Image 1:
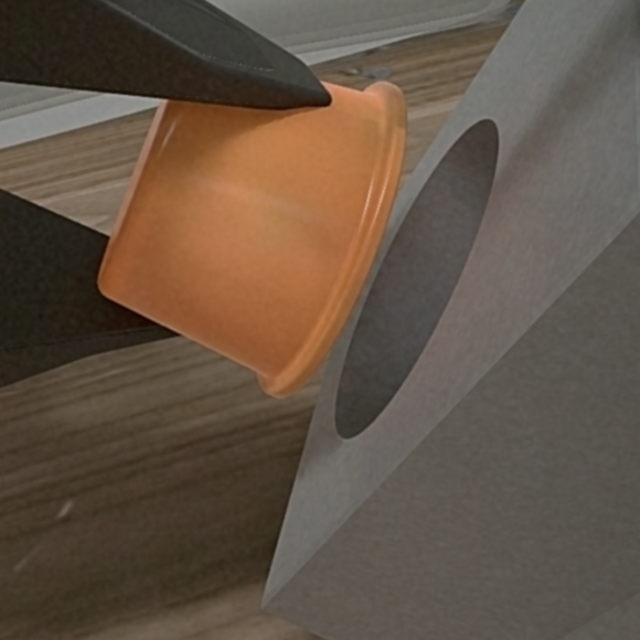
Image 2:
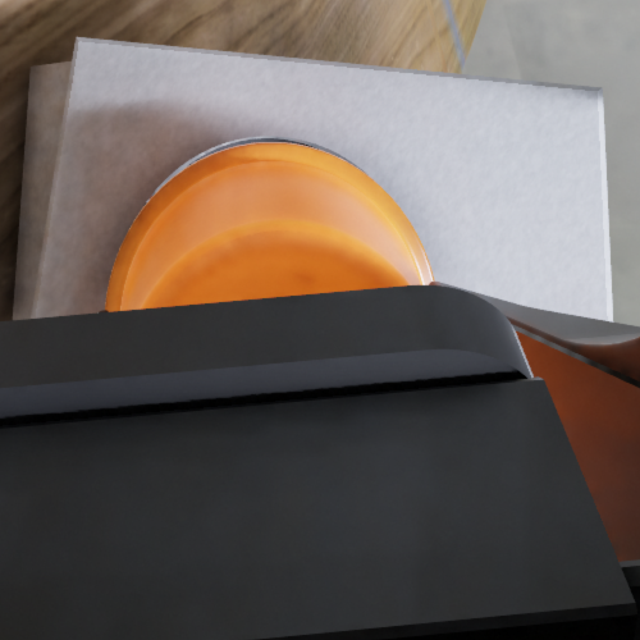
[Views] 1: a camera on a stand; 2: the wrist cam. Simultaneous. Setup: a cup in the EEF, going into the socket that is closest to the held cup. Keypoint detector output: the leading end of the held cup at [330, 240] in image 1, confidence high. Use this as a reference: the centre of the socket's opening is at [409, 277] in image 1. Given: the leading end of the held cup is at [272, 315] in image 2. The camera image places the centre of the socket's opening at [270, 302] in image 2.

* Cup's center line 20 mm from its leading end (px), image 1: [232, 203]
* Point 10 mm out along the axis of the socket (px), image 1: [361, 255]
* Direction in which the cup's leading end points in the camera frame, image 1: [0.93, 0.34, 0.10]
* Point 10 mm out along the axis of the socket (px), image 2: [271, 311]
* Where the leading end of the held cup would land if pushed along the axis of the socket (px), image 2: [270, 301]
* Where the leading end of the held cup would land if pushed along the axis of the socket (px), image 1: [410, 276]

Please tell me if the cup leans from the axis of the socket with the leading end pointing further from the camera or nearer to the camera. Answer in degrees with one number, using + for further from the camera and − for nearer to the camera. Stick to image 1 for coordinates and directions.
7

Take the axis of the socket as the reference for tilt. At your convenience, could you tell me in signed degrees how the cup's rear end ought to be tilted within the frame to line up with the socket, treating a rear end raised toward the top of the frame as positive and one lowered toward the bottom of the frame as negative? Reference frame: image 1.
+4°
